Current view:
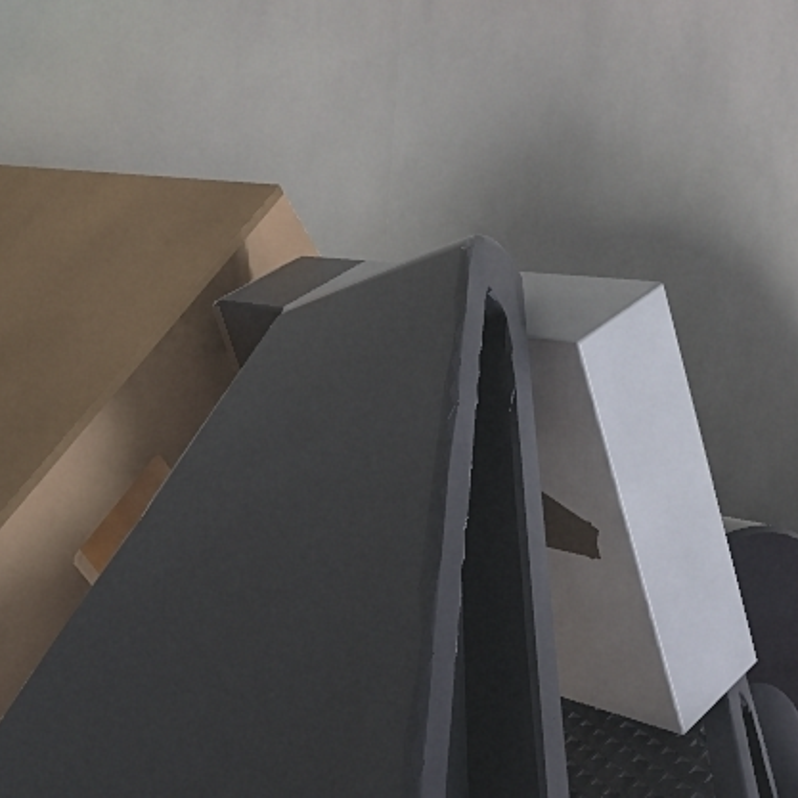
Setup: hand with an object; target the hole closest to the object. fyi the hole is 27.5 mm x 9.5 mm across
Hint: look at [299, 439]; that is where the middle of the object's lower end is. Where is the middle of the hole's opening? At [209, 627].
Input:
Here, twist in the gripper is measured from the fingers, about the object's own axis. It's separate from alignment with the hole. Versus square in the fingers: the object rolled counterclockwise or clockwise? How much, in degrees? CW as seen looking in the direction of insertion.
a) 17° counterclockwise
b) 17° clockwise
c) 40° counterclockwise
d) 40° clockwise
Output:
b

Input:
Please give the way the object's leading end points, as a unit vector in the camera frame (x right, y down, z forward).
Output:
[-0.72, -0.04, 0.69]

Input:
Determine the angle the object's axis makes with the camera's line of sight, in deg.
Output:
39

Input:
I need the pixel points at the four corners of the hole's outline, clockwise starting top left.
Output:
[157, 452], [325, 684], [257, 788], [71, 560]

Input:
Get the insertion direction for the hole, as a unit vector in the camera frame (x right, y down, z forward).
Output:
[-0.82, -0.07, 0.57]

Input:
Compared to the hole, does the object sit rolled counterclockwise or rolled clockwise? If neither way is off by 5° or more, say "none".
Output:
Clockwise

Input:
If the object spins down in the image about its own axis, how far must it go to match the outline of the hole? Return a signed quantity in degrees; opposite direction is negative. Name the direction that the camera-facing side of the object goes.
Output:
+18

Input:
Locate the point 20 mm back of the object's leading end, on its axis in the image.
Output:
[493, 477]

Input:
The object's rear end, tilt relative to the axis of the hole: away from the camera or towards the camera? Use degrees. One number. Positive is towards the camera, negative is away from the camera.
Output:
+9

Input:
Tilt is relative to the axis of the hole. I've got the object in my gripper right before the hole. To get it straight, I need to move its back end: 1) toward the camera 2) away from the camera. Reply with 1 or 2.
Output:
2

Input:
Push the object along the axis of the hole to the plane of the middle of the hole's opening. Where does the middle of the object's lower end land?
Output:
[260, 431]

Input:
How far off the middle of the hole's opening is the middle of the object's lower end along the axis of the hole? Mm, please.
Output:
3.9 mm

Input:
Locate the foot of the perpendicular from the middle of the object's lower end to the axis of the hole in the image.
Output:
[248, 639]
